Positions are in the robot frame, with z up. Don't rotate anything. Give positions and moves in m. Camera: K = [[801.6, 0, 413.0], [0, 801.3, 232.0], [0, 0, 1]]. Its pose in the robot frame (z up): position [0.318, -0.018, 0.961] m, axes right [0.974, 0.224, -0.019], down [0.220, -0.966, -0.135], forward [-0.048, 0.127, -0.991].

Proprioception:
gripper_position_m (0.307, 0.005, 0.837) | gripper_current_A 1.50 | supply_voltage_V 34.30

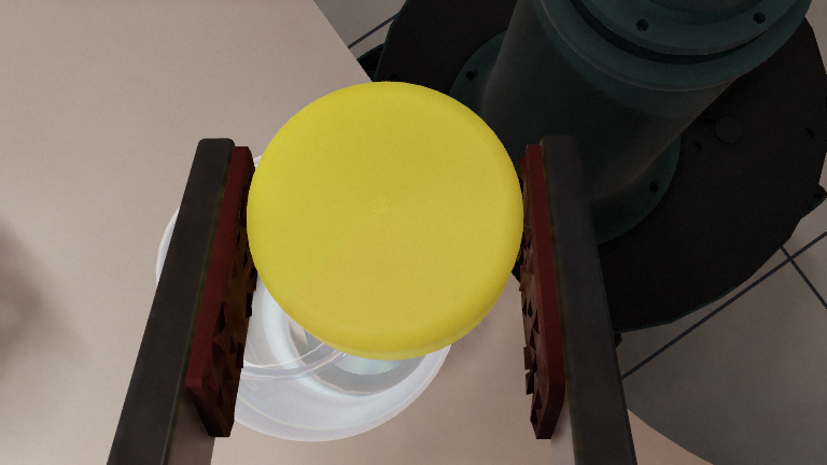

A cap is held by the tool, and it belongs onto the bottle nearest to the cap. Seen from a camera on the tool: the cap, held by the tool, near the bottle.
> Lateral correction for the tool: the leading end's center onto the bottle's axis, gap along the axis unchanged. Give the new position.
(0.287, -0.005, 0.837)
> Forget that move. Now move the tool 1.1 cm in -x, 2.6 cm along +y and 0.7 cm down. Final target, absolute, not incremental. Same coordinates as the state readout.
(0.296, 0.031, 0.830)
